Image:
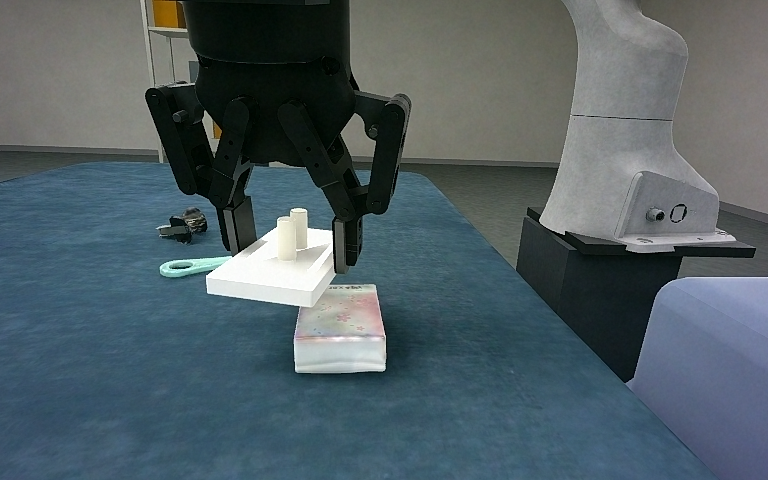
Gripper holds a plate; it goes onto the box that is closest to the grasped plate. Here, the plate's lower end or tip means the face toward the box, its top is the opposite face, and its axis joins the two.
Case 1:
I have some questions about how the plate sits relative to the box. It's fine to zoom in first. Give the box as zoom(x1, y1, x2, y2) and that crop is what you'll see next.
zoom(90, 80, 410, 400)
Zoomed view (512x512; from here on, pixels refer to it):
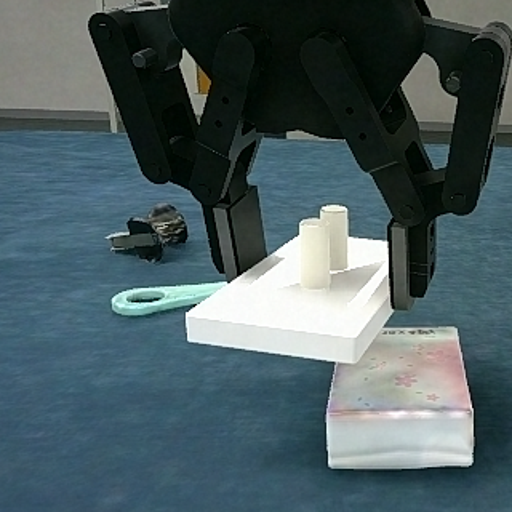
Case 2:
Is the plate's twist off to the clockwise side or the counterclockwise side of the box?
clockwise
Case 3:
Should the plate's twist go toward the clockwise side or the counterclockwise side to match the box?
counterclockwise
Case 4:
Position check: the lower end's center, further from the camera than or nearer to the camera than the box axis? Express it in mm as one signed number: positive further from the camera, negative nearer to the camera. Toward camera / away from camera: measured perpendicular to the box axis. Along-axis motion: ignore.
9.0
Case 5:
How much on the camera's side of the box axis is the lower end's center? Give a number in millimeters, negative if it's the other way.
-9.0
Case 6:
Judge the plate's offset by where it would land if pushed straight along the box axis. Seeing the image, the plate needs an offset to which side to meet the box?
The right
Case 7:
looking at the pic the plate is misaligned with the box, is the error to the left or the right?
to the left
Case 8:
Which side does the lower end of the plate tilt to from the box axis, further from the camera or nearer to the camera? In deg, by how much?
1 degree further
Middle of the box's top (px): (399, 363)
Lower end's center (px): (324, 298)
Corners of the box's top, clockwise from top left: (339, 325), (456, 325), (473, 410), (323, 413)
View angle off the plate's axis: 67 degrees
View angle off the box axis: 63 degrees
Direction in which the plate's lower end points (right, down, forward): [-0.06, 0.95, 0.32]
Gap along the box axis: 24.8 mm
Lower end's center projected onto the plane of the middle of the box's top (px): (326, 354)
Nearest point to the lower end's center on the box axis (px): (399, 305)
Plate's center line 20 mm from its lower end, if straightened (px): (323, 250)
